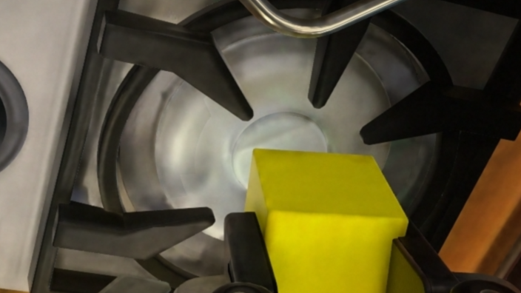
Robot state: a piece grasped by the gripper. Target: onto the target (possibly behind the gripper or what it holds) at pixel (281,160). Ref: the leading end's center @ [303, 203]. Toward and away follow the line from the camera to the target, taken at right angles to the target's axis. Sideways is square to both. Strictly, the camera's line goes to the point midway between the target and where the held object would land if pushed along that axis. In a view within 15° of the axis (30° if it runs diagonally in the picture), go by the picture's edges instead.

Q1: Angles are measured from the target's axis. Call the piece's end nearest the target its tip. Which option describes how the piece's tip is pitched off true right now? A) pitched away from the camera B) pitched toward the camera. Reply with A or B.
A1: A
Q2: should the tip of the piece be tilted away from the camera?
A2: no
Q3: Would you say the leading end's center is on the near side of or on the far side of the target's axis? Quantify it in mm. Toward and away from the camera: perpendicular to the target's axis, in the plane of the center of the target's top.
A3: near side, 19 mm
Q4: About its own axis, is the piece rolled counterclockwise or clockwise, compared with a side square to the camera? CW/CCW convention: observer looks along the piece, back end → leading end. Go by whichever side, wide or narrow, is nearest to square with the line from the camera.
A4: clockwise
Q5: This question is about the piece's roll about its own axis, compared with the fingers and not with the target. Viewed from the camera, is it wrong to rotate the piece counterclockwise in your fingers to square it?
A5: No
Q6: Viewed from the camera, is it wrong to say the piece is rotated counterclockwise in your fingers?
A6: Yes
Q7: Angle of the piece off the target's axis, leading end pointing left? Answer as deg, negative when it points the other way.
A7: -4
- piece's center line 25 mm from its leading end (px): [323, 262]
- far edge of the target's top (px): [298, 194]
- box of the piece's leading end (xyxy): [238, 146, 373, 255]
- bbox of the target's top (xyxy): [236, 119, 327, 199]
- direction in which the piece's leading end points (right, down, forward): [0.00, -0.43, 0.90]
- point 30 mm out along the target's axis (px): [309, 215]
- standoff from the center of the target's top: 47 mm
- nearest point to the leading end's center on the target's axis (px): [328, 253]
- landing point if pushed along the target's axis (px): [259, 115]
